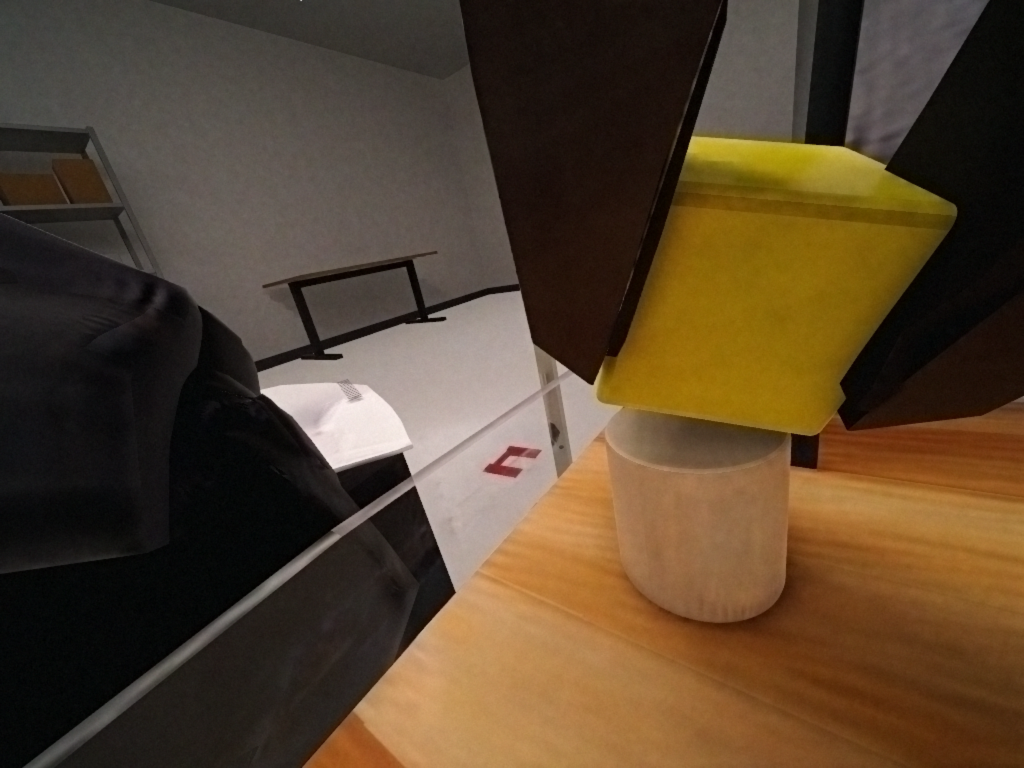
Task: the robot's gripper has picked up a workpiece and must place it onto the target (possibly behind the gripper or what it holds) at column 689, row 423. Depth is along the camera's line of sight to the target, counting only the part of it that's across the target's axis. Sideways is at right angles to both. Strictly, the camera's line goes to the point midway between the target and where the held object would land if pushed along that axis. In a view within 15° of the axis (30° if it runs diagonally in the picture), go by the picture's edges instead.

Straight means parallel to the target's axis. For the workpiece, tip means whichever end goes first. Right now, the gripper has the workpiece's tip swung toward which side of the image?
Left
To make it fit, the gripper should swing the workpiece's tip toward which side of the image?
Right
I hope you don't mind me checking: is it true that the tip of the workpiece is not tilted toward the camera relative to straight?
Yes
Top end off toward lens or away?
toward
